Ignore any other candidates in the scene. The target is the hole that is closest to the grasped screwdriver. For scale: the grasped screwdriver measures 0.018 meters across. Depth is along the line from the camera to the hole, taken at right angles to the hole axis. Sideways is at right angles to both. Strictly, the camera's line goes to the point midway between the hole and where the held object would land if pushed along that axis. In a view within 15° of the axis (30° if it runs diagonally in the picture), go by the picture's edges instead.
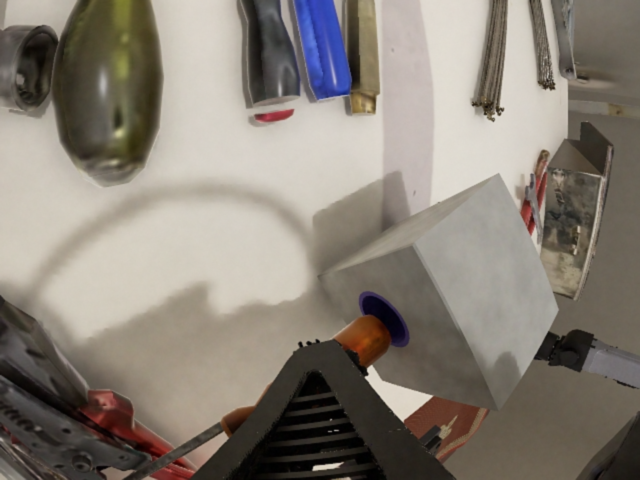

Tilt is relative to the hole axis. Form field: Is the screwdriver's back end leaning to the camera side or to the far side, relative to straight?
The back end leans 2° to the far side.

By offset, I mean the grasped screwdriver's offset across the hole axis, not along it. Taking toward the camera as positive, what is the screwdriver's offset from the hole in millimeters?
-1.8 mm

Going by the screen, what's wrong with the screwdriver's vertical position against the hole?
It's low

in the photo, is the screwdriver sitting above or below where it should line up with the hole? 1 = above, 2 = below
2
